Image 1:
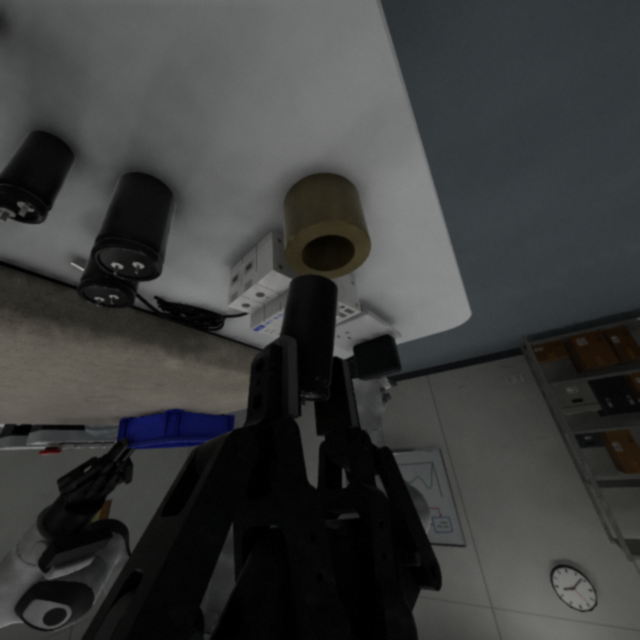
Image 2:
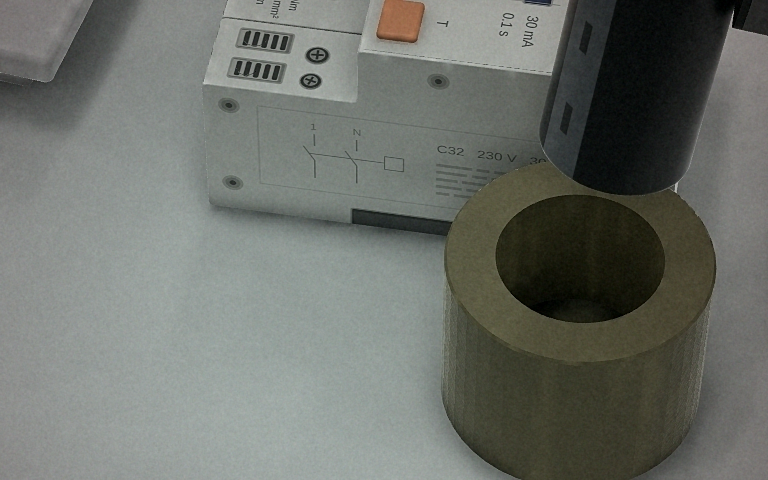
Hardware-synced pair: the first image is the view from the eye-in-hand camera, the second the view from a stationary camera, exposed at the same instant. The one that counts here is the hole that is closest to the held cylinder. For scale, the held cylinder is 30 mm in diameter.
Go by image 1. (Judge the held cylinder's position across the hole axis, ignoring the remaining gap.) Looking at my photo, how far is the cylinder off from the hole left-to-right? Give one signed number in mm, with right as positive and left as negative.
-11.2 mm
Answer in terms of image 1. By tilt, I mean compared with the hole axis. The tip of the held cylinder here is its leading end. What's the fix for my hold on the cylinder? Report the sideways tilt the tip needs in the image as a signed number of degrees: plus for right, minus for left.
-11°
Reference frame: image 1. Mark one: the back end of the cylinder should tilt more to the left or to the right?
right
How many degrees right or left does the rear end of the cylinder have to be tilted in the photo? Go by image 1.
11° right.
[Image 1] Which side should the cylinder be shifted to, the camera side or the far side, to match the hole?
The camera side, 4.1 mm.
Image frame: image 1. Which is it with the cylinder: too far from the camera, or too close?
Too far from the camera, 4.1 mm.
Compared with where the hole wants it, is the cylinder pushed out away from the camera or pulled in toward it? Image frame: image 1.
Pushed out
